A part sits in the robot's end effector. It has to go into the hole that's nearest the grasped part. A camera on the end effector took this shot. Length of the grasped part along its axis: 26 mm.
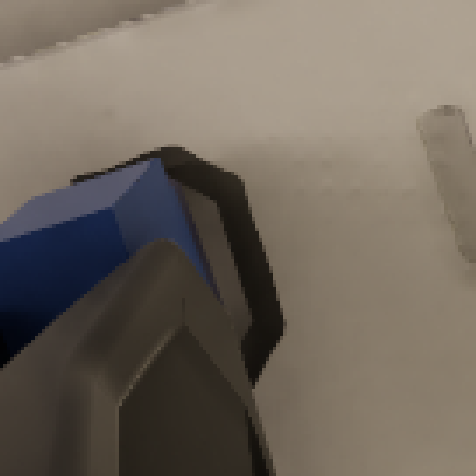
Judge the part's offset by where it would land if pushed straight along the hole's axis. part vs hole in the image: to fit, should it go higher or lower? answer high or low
low
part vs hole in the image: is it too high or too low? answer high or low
high
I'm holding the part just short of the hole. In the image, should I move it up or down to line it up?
down
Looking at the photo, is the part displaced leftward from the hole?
Yes
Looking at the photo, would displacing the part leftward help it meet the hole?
No
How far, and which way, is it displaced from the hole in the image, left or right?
1.3 mm left
